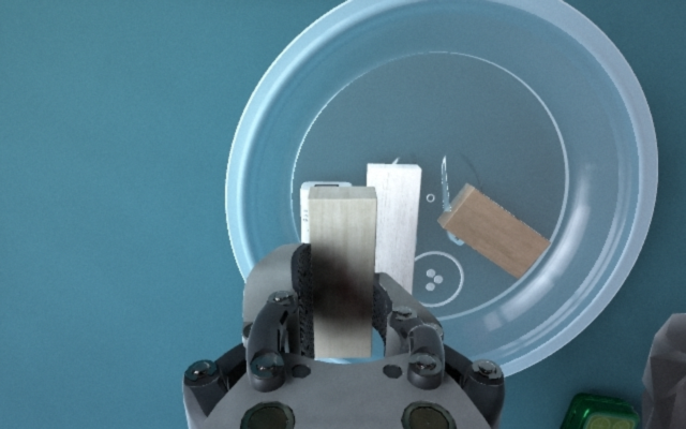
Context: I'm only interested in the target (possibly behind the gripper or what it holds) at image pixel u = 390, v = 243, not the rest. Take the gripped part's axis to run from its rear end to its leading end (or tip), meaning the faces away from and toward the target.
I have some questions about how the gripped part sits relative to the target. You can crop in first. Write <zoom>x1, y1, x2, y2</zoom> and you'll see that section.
<zoom>130, 10, 490, 370</zoom>
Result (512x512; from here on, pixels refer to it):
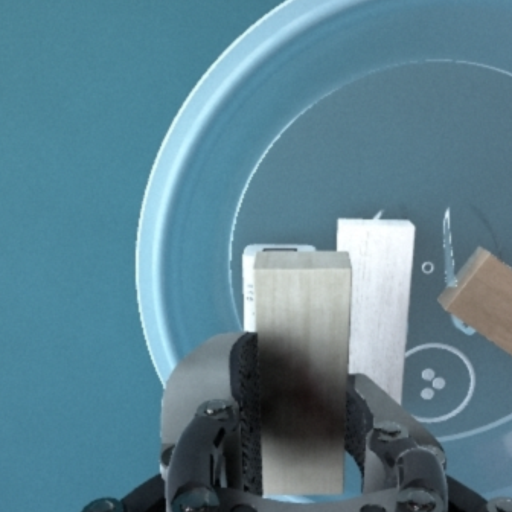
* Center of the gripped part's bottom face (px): (302, 369)
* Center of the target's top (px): (371, 332)
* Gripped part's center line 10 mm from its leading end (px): (302, 386)
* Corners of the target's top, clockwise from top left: (339, 224), (416, 225), (399, 430), (330, 428)
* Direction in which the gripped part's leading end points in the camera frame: [-0.01, -0.44, 0.90]
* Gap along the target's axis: 37.9 mm
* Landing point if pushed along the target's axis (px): (302, 330)
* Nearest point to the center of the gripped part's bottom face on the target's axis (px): (383, 372)
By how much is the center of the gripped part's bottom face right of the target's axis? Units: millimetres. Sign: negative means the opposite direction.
-28.3
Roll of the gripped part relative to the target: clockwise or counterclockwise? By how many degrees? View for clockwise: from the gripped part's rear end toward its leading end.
Counterclockwise, 1°
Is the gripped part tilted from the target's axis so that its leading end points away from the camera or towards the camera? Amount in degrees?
Towards, 9°
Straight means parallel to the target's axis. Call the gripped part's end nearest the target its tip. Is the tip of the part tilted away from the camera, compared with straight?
No
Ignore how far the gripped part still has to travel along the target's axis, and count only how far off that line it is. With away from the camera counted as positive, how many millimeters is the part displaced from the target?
-5.8 mm
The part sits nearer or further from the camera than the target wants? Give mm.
Nearer, 5.8 mm.
